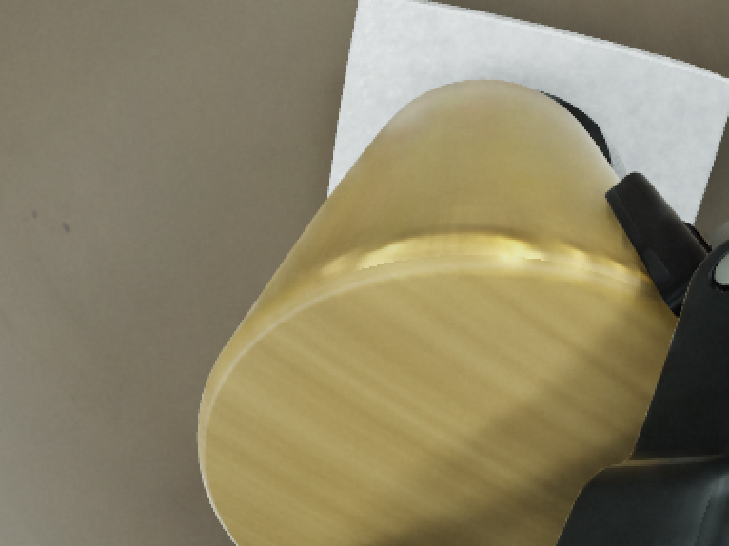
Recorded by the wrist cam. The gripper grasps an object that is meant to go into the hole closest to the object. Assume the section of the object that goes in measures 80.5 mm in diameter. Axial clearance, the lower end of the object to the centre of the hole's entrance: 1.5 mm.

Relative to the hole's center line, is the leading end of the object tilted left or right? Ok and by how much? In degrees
left, 1°
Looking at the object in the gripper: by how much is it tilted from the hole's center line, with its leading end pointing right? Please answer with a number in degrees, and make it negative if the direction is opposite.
-1
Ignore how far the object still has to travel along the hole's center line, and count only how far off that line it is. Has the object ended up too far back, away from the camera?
No
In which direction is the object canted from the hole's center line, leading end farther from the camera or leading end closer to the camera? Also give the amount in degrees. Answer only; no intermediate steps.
0°
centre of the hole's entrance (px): x=503, y=214
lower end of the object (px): x=484, y=200
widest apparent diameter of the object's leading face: 244 px
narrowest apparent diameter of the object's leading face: 227 px
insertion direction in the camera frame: [0.04, -0.35, 0.94]
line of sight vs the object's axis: 19°
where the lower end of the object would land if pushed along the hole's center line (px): x=484, y=199
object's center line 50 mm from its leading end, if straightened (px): x=480, y=264
